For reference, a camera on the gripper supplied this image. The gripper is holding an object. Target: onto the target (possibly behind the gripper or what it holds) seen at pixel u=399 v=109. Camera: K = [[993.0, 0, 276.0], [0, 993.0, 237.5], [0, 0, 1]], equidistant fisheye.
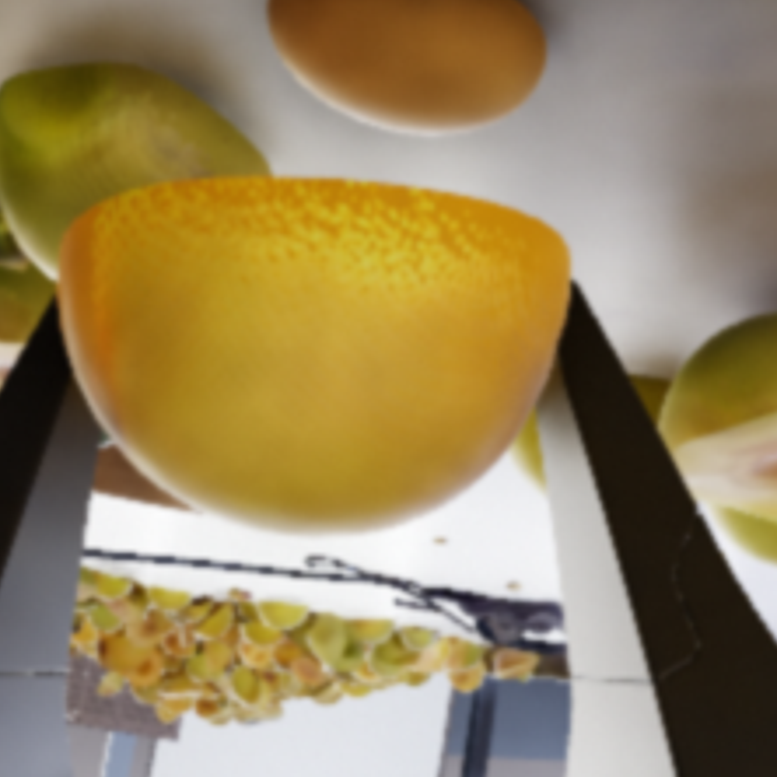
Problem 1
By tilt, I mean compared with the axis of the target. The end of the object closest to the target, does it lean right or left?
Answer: It leans left.

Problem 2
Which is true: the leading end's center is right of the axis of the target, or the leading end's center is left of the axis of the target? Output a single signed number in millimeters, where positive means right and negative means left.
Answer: -7.3

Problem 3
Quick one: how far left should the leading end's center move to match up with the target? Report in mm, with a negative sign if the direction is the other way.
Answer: -7.3

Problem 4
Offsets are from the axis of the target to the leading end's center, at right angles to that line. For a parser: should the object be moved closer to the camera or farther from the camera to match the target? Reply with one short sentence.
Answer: It should be moved closer to the camera.

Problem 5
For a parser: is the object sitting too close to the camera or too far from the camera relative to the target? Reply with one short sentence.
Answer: It is too far from the camera.

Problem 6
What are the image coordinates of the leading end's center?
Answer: [317, 276]

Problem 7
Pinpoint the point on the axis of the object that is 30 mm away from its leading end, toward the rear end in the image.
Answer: [310, 510]

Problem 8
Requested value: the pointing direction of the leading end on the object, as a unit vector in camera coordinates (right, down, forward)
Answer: [0.04, -0.91, 0.41]

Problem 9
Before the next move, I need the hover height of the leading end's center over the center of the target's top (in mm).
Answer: 20.5 mm

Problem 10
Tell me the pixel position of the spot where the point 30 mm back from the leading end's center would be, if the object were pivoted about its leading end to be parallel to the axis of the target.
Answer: [279, 507]

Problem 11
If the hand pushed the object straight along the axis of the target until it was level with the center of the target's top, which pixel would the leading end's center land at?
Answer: [339, 140]
